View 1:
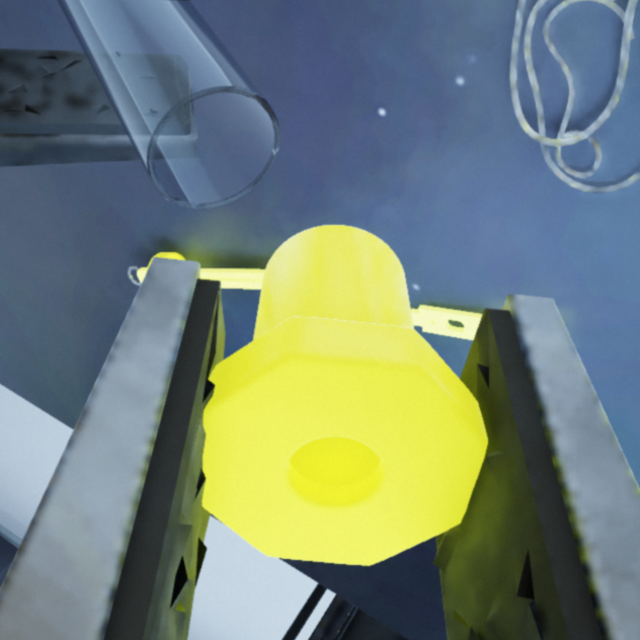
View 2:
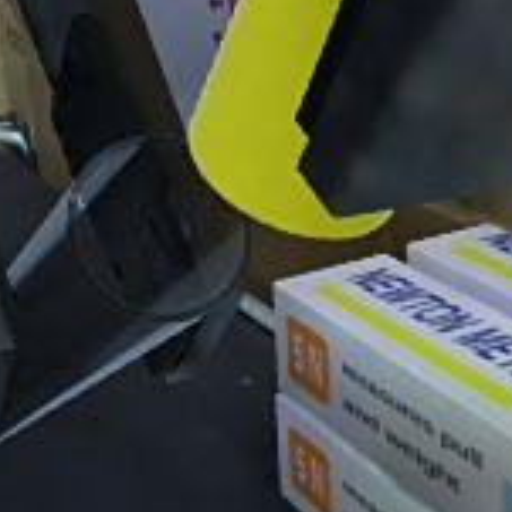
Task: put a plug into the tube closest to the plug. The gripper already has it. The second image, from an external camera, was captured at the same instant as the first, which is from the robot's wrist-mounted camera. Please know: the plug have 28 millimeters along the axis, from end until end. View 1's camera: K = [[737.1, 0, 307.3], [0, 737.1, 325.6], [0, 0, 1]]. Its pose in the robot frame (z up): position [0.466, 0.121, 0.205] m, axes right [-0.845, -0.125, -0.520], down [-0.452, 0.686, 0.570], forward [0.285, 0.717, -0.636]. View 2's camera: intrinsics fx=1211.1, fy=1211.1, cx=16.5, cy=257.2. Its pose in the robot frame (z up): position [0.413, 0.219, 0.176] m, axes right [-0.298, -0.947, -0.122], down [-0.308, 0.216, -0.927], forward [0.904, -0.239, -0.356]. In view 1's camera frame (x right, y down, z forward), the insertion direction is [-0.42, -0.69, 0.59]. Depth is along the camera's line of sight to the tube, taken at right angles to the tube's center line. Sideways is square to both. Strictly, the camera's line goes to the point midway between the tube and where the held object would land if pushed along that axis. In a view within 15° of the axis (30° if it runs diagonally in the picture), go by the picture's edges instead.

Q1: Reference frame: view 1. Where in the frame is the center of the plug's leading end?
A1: (334, 286)
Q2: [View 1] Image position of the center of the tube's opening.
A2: (216, 152)
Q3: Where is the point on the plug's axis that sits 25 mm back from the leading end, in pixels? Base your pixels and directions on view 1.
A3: (334, 443)
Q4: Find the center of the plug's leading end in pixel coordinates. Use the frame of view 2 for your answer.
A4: (290, 165)
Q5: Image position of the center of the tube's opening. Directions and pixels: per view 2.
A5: (162, 226)
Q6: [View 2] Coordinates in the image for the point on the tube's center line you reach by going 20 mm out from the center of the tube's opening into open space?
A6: (235, 159)
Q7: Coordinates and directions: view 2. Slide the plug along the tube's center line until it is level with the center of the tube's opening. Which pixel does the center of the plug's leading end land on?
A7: (173, 259)
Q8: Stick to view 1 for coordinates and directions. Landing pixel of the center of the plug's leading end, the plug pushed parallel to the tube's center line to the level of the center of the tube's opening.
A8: (240, 148)
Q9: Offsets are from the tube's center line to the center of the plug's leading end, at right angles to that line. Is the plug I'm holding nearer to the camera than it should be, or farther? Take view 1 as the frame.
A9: It's farther than it should be.
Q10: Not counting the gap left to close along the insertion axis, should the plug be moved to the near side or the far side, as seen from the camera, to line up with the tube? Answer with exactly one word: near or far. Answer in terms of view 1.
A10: near
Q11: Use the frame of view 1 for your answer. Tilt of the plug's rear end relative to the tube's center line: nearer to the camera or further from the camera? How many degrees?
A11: Nearer, 25°
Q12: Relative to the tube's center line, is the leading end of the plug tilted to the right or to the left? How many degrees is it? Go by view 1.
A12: Right, 18°
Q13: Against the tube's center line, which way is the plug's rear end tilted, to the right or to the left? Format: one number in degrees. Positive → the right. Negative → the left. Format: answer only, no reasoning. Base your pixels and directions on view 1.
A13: -18
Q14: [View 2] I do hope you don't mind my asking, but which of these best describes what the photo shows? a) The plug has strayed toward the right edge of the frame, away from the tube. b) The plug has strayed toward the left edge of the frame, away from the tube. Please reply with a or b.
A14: a
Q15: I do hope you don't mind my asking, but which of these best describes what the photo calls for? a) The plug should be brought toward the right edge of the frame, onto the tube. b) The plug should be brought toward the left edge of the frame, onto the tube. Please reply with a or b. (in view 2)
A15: b
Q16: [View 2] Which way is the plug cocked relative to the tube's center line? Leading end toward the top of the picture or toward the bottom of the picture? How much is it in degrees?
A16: Down, 30°
